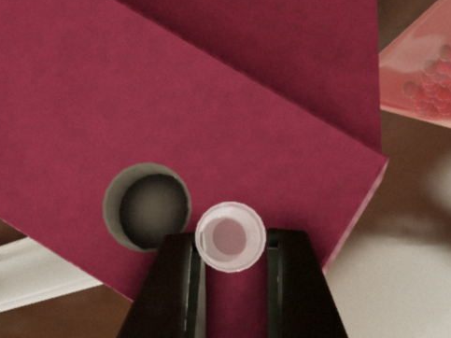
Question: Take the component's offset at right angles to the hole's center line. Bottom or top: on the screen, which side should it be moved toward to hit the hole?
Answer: top
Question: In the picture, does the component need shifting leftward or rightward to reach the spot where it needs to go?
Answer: It needs shifting leftward.
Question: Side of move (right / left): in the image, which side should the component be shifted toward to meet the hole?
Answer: Left
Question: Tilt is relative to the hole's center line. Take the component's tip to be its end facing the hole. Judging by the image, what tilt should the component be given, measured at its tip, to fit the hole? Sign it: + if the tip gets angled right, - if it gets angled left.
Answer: 10°
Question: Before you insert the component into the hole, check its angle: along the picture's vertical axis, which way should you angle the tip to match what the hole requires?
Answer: Down
